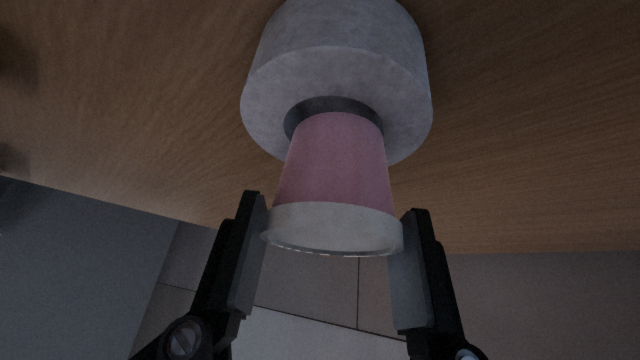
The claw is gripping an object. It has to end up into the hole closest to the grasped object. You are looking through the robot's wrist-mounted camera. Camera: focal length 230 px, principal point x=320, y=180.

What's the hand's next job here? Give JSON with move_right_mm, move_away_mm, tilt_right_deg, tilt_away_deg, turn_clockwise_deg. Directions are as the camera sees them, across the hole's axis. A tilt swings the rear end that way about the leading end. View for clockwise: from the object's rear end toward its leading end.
{"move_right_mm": -2.7, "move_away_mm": -0.9, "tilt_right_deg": -1, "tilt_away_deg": 0, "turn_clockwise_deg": 0}
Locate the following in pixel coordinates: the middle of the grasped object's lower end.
x=337, y=143
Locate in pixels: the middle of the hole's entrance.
x=332, y=133
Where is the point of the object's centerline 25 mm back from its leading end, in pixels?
x=334, y=188
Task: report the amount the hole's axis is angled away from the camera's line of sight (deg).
53
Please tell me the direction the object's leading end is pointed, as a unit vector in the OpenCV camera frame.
[0.09, -0.90, 0.44]
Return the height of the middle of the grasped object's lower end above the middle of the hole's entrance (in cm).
0.48
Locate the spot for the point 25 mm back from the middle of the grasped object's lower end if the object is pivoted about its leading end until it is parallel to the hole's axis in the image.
x=333, y=188
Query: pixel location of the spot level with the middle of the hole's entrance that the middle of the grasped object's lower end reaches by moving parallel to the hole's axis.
x=337, y=135
